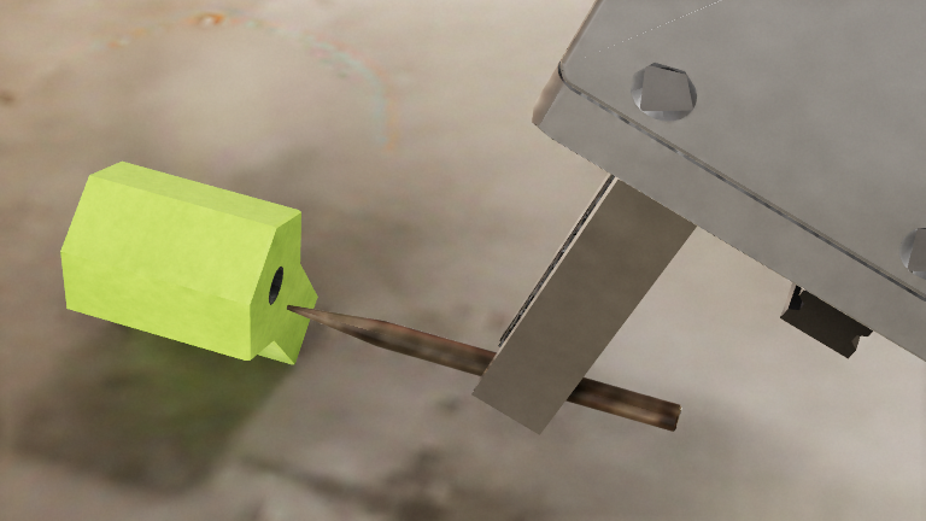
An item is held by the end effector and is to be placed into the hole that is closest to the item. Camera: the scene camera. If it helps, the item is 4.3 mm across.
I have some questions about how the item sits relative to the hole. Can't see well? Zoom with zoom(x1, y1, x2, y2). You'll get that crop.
zoom(210, 120, 520, 430)
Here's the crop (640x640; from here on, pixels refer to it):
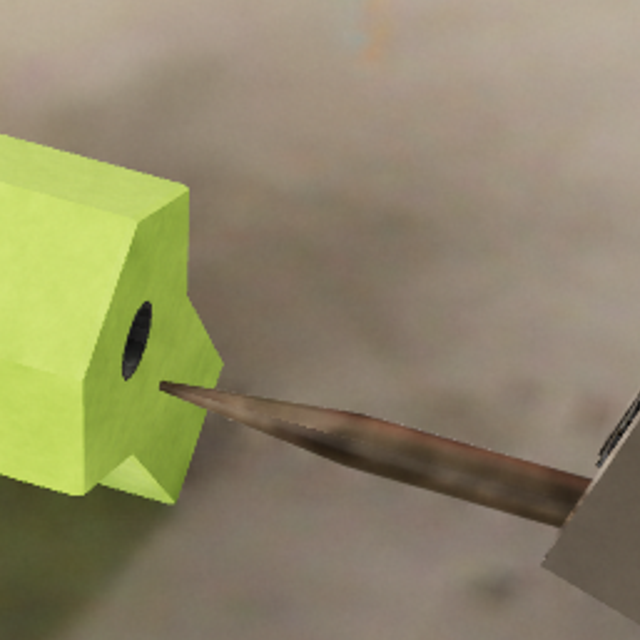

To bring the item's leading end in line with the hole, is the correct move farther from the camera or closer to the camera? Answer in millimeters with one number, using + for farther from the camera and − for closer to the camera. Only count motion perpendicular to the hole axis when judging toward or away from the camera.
0

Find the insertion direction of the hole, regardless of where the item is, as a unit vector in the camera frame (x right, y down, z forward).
[-0.95, -0.26, 0.16]

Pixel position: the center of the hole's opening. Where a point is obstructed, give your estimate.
(137, 340)

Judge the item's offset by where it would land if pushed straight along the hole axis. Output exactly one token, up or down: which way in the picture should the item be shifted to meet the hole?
up

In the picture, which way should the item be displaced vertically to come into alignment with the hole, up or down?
Up

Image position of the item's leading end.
(160, 385)

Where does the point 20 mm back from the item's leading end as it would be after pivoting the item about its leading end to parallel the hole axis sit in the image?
(402, 454)

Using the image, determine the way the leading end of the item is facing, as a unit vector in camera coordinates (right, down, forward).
[-0.95, -0.26, 0.17]

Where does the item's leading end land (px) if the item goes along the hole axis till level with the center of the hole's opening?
(126, 375)

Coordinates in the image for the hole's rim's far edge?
(145, 343)
